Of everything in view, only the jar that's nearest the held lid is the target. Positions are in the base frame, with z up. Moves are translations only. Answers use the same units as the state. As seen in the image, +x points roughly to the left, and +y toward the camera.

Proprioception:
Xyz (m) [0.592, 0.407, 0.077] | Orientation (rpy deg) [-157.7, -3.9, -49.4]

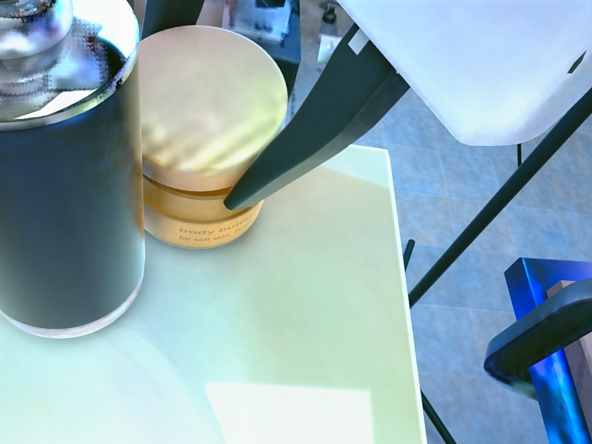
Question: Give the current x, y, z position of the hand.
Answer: [0.592, 0.407, 0.077]

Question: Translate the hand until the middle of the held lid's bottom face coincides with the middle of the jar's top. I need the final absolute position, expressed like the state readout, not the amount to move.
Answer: [0.590, 0.410, 0.065]

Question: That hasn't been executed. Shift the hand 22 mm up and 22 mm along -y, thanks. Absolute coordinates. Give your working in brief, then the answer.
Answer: Now at [0.592, 0.407, 0.077]
Move by [0.000, -0.022, 0.022]
x: 0.592 + 0.000 = 0.592
y: 0.407 - 0.022 = 0.385
z: 0.077 + 0.022 = 0.099
So: [0.592, 0.385, 0.099]
